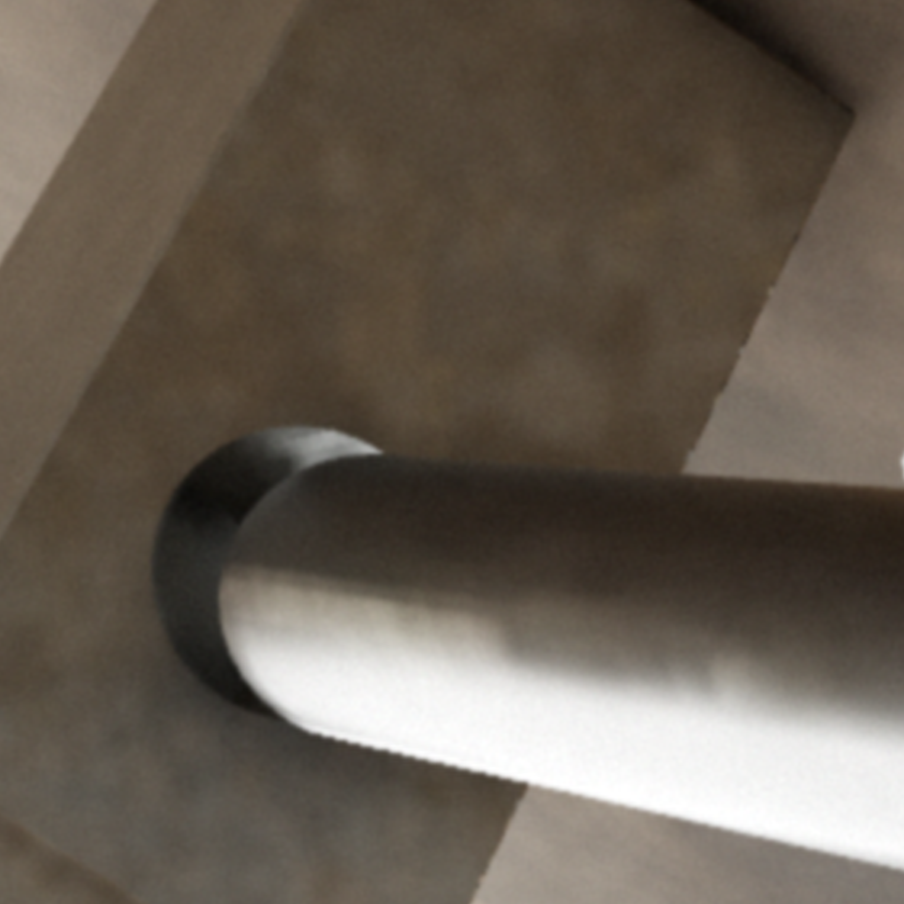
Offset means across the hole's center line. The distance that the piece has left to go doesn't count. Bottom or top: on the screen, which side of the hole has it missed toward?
bottom

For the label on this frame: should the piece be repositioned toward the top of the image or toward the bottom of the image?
Top

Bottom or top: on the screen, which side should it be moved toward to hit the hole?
top

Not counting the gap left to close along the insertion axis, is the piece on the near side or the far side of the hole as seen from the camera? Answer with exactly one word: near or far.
far

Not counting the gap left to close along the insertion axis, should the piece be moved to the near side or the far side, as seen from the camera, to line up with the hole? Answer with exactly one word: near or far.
near

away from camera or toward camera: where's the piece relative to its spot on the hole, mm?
away from camera, 1.1 mm

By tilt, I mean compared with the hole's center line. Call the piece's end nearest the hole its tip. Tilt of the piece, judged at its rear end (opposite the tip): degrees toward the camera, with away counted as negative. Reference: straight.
7°

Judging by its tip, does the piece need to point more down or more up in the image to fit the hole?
down

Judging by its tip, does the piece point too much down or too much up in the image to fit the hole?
up
